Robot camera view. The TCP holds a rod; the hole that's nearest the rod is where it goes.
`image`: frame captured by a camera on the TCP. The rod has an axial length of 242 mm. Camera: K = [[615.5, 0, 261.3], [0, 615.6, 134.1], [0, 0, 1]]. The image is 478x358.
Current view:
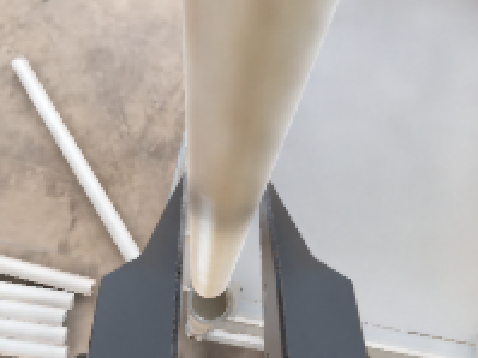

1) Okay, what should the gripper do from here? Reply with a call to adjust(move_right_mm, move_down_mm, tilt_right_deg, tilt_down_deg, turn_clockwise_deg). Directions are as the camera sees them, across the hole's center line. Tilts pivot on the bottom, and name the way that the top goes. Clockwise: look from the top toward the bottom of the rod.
adjust(0.8, 7.5, 1, 2, 0)
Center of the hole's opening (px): [210, 300]
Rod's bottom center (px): [210, 278]
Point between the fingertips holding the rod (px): [224, 164]
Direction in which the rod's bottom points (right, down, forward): [-0.10, 0.36, 0.93]
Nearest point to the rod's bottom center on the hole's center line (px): [211, 298]
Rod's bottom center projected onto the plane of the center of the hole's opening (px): [209, 280]
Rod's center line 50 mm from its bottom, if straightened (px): [216, 260]
